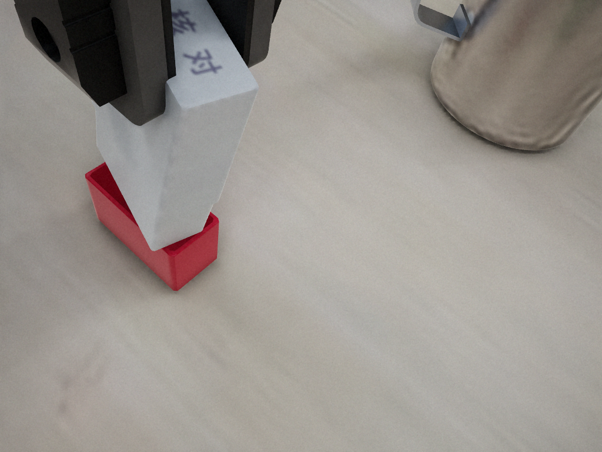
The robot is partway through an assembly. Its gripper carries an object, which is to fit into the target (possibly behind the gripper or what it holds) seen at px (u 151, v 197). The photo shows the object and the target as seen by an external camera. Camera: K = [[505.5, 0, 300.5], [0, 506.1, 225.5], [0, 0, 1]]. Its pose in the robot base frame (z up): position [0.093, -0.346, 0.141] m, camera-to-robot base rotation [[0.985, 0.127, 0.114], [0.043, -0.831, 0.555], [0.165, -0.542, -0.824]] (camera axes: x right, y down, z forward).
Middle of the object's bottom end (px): (149, 187)
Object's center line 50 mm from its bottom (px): (168, 65)
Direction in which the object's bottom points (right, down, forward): [-0.33, 0.39, 0.86]
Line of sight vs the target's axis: 36°
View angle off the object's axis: 27°
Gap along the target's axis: 5.2 mm
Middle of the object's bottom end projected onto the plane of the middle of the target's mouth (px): (151, 198)
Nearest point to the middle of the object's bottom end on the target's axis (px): (150, 186)
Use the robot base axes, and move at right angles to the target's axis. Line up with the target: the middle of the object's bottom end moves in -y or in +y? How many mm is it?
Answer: +y, 0.3 mm
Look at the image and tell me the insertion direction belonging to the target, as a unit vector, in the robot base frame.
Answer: [0.00, 0.00, -1.00]
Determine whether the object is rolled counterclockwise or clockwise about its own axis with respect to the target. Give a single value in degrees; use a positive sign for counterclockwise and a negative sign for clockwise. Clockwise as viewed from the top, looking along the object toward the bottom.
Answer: -15
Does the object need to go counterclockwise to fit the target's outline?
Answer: Yes
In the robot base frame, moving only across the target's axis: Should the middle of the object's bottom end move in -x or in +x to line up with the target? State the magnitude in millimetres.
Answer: 0.0 mm
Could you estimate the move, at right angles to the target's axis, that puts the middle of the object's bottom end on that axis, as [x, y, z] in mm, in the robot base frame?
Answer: [0.0, 0.3, 0.0]
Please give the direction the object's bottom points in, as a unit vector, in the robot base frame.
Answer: [-0.18, 0.14, -0.97]
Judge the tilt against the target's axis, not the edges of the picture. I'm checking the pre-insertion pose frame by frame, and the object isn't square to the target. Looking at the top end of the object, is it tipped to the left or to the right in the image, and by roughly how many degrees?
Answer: To the right, about 7°
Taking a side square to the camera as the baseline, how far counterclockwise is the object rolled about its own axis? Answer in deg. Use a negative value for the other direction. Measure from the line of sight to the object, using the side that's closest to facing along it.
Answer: 33
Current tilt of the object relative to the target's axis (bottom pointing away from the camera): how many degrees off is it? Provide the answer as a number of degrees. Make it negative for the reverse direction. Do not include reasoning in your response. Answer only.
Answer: 11
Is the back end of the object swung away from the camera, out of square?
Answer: No
